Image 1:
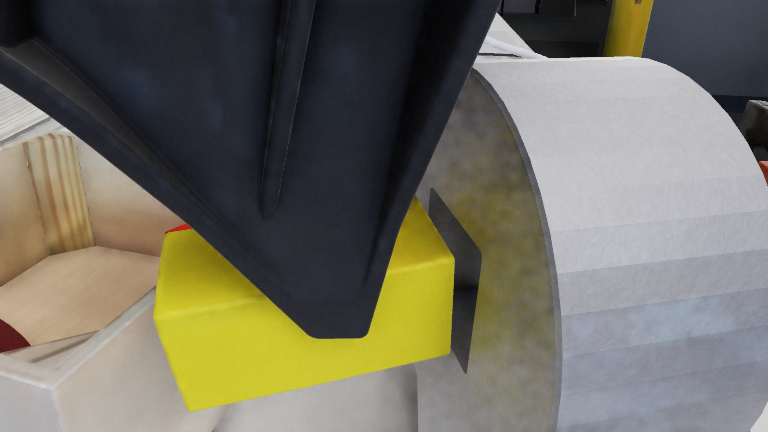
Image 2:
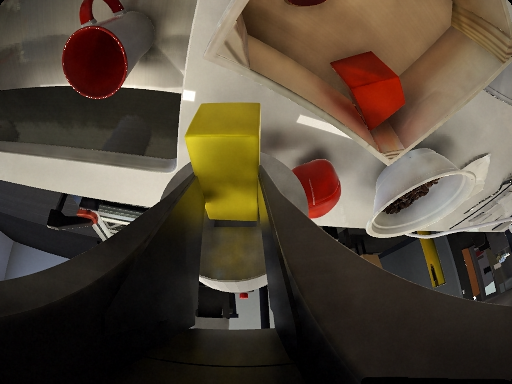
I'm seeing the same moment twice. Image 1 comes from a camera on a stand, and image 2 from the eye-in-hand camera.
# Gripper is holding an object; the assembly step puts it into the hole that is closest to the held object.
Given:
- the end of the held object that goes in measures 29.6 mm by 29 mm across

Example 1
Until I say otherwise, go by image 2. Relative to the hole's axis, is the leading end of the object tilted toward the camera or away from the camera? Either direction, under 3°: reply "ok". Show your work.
Leading end at (235, 200)
50 mm back along its center line: (226, 135)
If it were straight, that would be at (227, 141)
The difference has a component of 6.4 px away from the camera
At about 1.48 px/mm, that's 6.4 / 1.48 = 4.3 mm
Its rear end leans asin(4.3 / 50) = 5° that way, so its leading end points toward the camera
Answer: Toward

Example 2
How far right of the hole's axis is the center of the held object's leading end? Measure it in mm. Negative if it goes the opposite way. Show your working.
Leading end at (235, 200), hole at (230, 203)
Gap along the axis ≈ 2.6 mm
Pushed straight in, it lands at (235, 203)
Its miss has a component of 5.0 px right
Scale that way ≈ 1.58 px/mm
Offset = 5.0 / 1.58 = 3.2 mm
Answer: 3.2

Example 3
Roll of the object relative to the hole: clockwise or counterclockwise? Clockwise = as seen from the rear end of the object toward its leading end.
Clockwise

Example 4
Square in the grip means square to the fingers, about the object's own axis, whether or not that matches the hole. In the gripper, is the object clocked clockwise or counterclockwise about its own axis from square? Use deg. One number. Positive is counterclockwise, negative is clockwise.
-5
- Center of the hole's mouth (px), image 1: (447, 276)
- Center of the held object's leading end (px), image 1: (432, 271)
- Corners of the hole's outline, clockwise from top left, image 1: (430, 184), (482, 253), (466, 377), (422, 292)
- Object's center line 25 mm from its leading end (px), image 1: (330, 291)
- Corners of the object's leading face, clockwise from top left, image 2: (216, 182), (259, 183), (257, 221), (208, 219)
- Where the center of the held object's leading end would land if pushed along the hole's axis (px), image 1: (443, 270)
